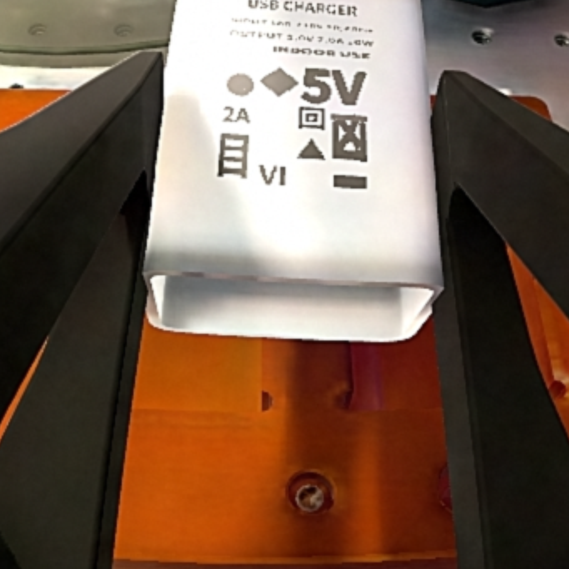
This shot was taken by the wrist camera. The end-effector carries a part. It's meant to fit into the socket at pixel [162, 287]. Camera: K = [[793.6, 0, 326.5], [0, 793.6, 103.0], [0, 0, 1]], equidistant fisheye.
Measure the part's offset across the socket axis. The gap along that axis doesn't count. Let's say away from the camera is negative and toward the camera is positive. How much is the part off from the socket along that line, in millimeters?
+3.7 mm

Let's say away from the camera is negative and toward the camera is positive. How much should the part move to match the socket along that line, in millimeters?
-3.7 mm

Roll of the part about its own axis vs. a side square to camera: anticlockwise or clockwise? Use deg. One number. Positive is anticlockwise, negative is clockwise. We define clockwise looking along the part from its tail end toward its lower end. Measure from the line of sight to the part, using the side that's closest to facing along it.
7

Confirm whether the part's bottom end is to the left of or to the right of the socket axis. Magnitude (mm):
20.6 mm right

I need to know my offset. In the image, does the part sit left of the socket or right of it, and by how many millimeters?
Right of it, 20.6 mm

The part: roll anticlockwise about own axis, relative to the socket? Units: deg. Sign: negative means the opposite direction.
-2

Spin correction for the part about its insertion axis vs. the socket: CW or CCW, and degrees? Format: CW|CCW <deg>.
CCW 2

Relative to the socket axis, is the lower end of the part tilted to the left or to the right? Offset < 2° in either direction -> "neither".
neither

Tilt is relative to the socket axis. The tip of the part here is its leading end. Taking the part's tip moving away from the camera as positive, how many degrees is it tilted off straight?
12°

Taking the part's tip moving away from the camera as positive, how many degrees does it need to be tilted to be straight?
-12°

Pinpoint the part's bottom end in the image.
(285, 183)

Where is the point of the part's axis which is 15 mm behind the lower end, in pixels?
(294, 131)

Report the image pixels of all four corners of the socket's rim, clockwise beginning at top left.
(77, 180), (271, 184), (272, 413), (38, 403)

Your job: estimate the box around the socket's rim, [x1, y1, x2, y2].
[38, 180, 272, 413]

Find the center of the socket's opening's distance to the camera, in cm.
14.3 cm

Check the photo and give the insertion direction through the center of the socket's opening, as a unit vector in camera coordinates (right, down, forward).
[-0.07, 0.70, 0.71]

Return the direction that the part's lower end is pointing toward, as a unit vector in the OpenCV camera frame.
[-0.12, 0.53, 0.84]

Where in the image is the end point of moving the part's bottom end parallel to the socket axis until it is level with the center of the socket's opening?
(280, 297)
